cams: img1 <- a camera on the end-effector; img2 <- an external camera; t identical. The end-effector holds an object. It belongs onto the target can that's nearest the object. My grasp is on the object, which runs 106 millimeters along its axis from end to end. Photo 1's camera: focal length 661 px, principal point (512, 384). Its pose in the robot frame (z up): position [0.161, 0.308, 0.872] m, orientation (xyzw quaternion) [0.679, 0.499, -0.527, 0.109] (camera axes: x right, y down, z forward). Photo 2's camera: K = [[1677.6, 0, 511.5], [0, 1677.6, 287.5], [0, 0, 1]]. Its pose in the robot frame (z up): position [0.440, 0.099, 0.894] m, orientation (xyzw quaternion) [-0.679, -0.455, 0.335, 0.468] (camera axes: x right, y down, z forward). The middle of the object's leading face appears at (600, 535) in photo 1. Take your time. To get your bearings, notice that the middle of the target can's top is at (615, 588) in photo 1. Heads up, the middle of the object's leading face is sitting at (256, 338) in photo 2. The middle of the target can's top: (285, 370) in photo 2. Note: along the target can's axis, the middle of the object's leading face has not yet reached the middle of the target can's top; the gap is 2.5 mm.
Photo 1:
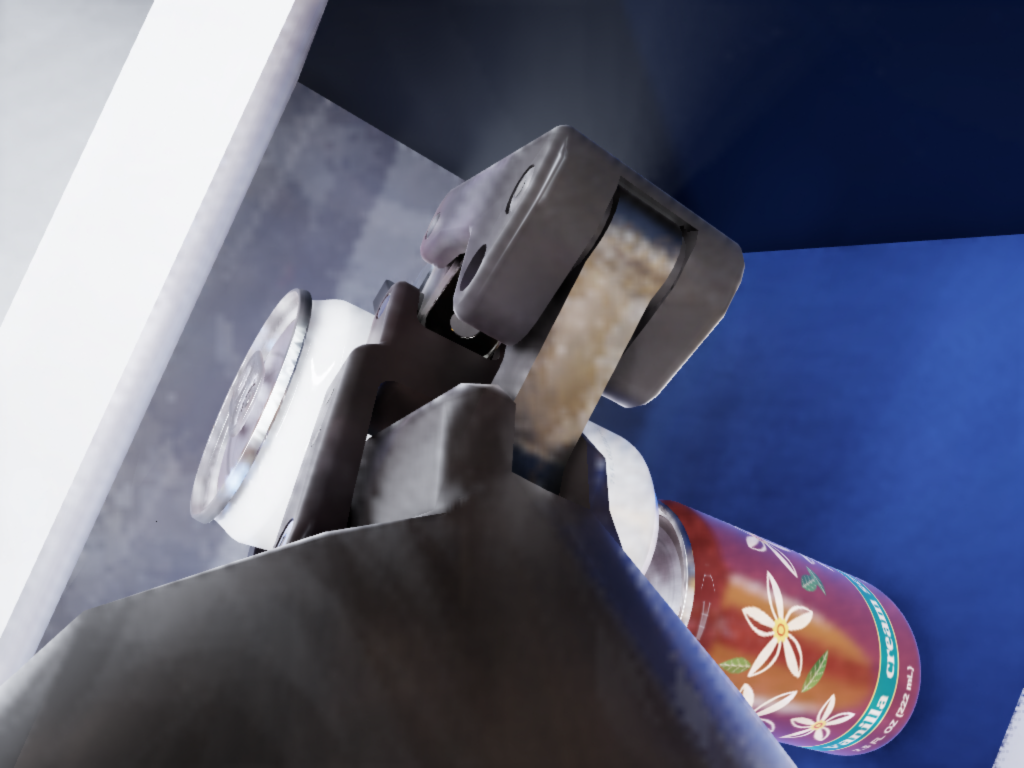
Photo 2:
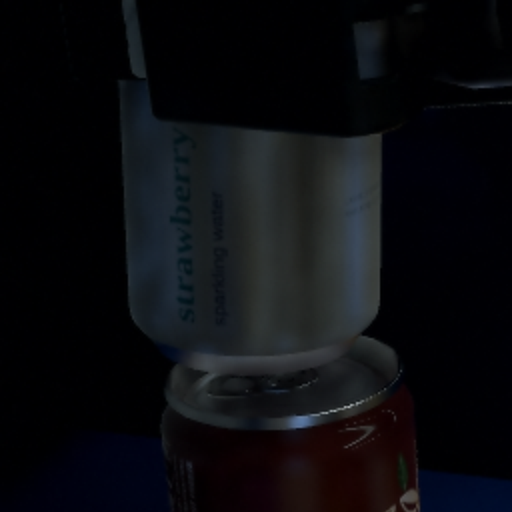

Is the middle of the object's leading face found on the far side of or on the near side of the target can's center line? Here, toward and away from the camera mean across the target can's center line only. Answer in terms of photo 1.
far side

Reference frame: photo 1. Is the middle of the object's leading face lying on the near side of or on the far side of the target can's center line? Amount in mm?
far side, 10.1 mm

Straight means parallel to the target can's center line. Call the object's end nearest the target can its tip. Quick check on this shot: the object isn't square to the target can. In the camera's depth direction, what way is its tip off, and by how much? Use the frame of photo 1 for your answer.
Away from the camera, 4°

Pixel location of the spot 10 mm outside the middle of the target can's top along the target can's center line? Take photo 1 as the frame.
(586, 579)

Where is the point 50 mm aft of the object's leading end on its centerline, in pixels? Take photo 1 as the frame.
(458, 480)

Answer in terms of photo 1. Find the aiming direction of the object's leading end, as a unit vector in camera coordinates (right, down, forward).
[0.79, 0.39, 0.47]

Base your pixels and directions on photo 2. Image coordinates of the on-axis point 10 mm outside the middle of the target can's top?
(281, 329)

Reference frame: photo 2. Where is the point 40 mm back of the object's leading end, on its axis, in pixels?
(253, 173)

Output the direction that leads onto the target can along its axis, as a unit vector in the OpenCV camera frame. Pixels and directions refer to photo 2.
[0.03, 0.94, 0.34]

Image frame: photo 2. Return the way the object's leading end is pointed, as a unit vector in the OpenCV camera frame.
[-0.04, 0.94, 0.34]

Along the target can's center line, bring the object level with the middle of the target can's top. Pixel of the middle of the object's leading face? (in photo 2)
(257, 348)

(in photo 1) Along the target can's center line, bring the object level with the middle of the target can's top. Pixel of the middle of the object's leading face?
(606, 537)

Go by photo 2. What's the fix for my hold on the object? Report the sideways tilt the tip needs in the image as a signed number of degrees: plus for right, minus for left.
4°

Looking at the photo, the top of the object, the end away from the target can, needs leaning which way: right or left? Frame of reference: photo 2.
left
